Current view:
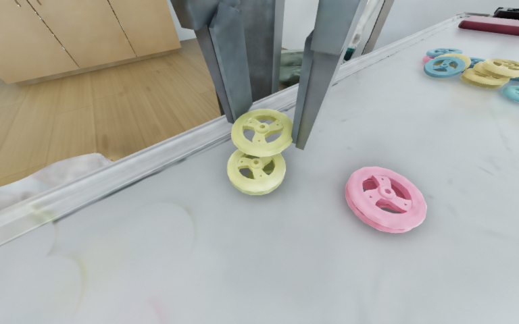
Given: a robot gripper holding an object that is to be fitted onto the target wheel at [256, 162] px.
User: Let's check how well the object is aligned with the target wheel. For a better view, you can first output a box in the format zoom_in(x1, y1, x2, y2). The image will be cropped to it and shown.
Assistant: zoom_in(200, 70, 330, 200)
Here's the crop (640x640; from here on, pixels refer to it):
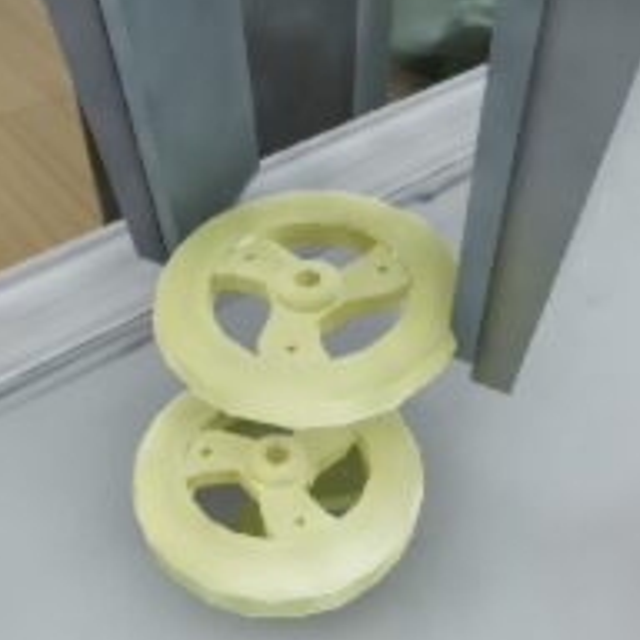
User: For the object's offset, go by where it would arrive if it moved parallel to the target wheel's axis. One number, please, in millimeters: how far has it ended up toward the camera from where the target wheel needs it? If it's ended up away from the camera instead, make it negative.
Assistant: -9.0 mm
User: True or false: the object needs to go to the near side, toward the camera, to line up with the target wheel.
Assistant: True
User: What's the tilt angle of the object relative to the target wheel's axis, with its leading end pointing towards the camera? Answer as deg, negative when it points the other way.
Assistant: -5
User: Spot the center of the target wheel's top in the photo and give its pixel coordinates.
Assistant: [277, 455]
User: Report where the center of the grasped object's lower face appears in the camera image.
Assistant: [309, 316]
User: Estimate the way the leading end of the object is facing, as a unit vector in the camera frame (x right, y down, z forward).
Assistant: [0.06, 0.59, 0.81]
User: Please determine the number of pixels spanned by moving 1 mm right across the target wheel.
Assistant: 9.6
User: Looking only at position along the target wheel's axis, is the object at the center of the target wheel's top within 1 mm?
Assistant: no
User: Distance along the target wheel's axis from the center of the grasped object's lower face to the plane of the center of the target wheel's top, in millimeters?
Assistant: 10.9 mm
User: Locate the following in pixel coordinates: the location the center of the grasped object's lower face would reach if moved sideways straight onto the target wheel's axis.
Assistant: [274, 380]
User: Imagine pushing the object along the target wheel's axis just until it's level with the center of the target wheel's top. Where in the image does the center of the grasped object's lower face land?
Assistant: [309, 393]
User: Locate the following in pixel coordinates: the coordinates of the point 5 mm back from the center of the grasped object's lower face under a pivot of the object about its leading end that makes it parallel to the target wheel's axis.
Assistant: [309, 276]
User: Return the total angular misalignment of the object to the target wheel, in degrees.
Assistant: 5
